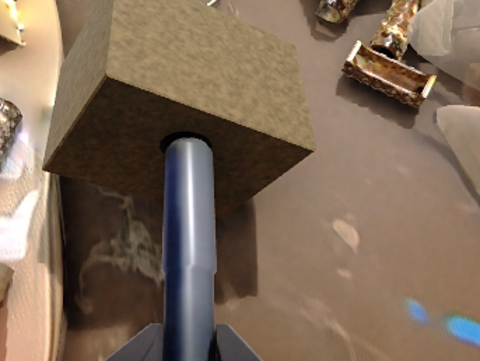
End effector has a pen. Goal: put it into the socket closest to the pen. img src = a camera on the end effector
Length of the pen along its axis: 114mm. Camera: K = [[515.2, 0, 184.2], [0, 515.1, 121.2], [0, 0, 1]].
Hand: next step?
Swing the pen's rear end 6.5° toward the viewer, pivoting on its leading end. Shift the pen 0.9 mm to the left and 2.9 mm away from the viewer. Then slide it straight in.

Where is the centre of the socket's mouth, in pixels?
(185, 146)

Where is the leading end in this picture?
(189, 145)

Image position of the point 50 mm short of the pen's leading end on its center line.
(189, 340)

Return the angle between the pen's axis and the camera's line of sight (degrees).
61.3°

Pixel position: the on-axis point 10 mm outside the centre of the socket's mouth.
(186, 176)

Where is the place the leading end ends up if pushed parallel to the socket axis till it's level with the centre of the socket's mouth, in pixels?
(188, 140)

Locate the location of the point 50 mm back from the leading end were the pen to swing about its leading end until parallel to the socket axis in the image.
(192, 334)
